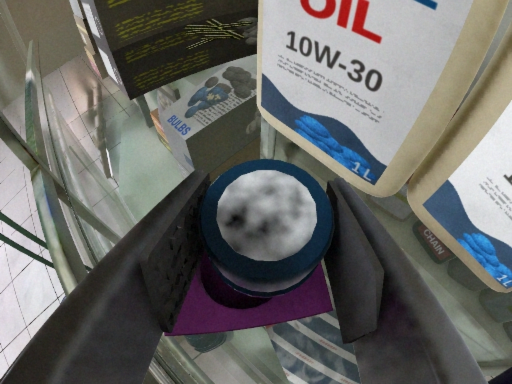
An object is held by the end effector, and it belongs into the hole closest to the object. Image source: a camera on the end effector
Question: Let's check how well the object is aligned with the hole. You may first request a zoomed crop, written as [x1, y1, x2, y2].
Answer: [120, 114, 390, 384]
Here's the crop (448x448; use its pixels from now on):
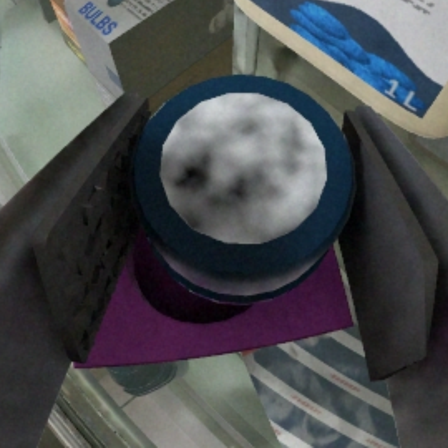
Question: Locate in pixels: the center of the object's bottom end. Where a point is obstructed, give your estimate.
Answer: x=240, y=210
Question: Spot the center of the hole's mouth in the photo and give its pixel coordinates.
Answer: x=200, y=244
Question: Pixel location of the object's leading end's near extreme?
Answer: x=246, y=305
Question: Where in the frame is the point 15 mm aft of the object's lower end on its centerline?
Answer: x=242, y=185
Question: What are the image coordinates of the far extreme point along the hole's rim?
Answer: x=198, y=172
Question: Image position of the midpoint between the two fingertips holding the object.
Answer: x=244, y=154
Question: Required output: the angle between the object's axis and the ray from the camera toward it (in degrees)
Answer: 19°
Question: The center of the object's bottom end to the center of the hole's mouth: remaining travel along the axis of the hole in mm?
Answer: 24.5 mm
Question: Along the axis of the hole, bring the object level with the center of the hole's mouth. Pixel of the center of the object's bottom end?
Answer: x=237, y=240
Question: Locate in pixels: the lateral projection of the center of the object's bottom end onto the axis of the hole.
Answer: x=194, y=214
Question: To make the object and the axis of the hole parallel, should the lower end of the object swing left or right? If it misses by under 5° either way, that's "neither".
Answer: neither
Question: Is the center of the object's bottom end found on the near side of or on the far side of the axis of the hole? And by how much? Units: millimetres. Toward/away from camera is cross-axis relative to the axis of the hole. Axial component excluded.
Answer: far side, 0.6 mm
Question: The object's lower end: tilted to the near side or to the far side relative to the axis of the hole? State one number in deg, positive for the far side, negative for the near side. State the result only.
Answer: 1
